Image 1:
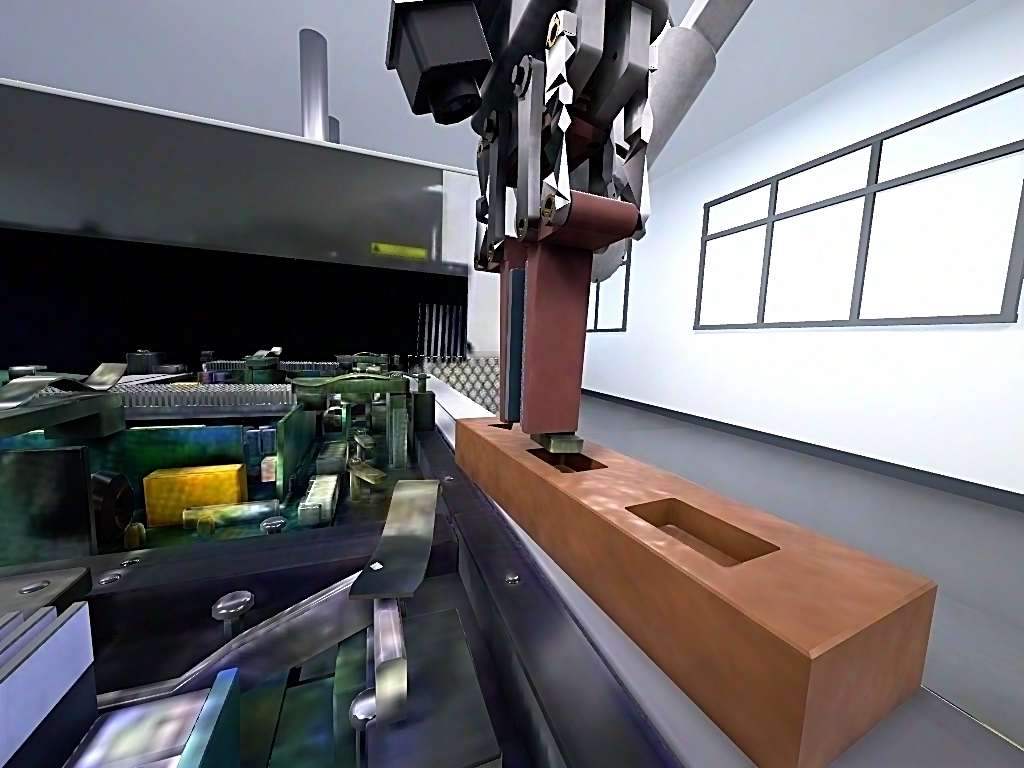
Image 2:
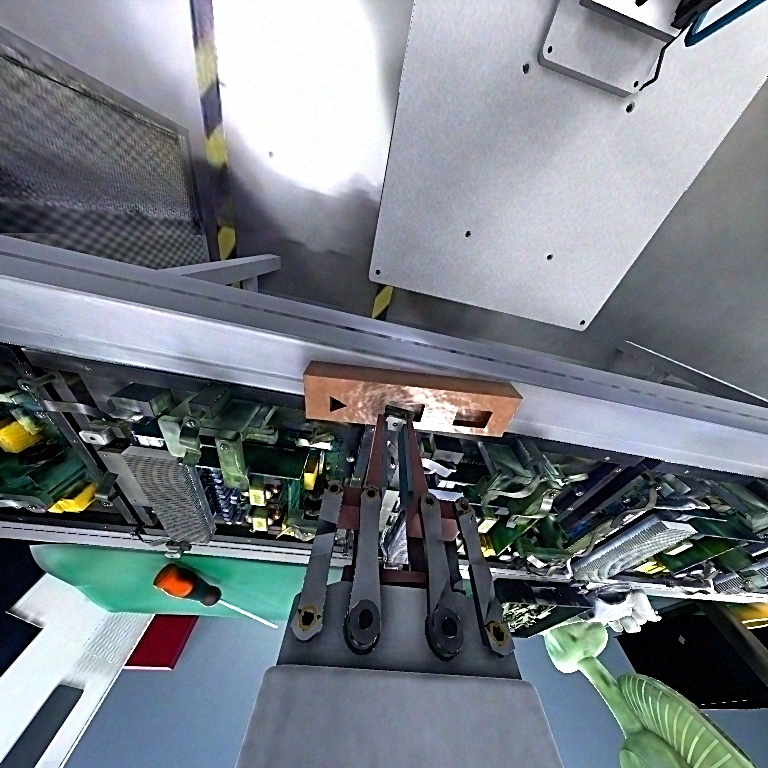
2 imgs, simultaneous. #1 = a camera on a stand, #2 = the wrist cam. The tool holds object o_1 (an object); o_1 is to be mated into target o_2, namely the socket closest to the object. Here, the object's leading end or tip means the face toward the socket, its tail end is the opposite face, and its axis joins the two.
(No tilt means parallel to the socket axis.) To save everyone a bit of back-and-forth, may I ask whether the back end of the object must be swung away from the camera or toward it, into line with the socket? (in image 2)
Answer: Away

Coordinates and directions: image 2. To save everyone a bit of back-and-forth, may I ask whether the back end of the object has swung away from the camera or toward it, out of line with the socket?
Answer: Toward

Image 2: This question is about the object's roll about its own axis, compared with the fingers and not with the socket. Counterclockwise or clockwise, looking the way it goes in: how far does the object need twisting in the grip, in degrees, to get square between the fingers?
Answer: counterclockwise, 6 degrees

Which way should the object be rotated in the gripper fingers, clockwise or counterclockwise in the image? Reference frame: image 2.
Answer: Counterclockwise

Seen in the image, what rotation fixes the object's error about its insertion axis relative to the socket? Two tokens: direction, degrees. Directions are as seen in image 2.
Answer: anticlockwise 9

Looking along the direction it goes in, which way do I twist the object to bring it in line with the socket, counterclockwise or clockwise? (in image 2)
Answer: Twist it 9° counterclockwise.

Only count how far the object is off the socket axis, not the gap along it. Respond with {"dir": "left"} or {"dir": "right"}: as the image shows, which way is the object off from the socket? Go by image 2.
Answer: {"dir": "left"}

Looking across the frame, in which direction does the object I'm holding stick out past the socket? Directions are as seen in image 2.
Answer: To the left.

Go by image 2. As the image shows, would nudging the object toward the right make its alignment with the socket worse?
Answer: No

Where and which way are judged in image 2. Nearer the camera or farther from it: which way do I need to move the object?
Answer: Farther from it.
